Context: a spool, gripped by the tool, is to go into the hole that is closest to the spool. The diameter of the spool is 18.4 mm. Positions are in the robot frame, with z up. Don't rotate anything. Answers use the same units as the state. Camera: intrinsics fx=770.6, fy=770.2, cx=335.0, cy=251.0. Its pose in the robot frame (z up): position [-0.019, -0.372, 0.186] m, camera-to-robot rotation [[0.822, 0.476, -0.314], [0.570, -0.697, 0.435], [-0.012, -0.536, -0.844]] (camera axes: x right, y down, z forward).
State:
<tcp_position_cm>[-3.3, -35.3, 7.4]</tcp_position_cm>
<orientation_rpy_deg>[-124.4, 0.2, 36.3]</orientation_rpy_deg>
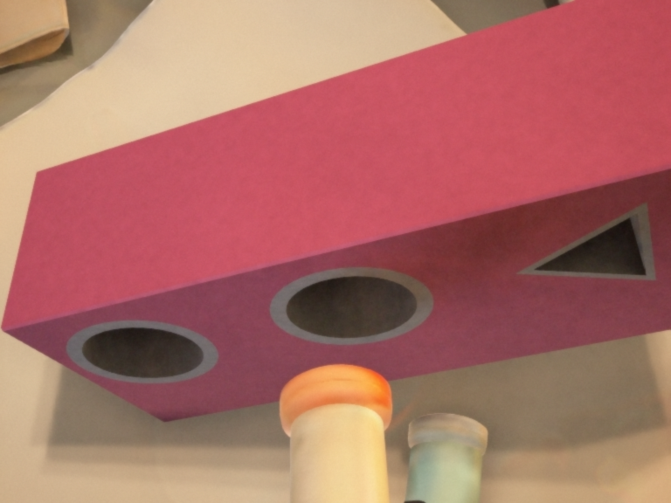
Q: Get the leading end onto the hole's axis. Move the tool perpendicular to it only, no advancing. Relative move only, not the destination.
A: [0.3, 0.2, -0.6]
